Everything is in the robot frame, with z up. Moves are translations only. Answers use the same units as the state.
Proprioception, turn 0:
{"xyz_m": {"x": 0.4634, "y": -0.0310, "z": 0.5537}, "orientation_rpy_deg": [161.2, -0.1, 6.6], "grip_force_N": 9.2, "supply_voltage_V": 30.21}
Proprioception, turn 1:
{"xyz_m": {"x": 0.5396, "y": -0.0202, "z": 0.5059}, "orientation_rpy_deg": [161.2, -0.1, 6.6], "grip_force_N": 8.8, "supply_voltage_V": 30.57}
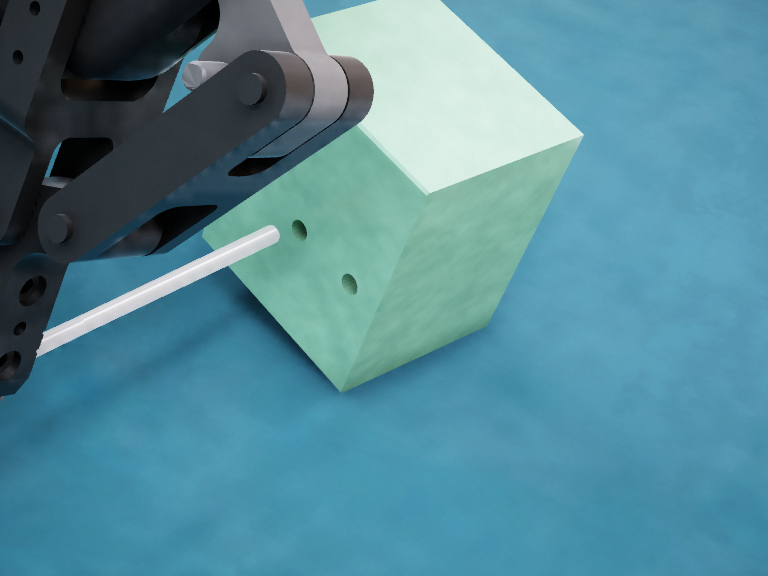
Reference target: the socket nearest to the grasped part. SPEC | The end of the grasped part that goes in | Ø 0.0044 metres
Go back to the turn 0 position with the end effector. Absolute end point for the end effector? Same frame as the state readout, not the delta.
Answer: {"x": 0.4634, "y": -0.0310, "z": 0.5537}
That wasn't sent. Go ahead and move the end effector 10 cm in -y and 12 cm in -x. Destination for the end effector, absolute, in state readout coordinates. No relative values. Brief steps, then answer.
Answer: Now at {"x": 0.5396, "y": -0.0202, "z": 0.5059}
Move by {"x": -0.1200, "y": -0.1000, "z": 0.0000}
x: 0.5396 - 0.1200 = 0.4196
y: -0.0202 - 0.1000 = -0.1202
z: 0.5059 + 0.0000 = 0.5059
Answer: {"x": 0.4196, "y": -0.1202, "z": 0.5059}
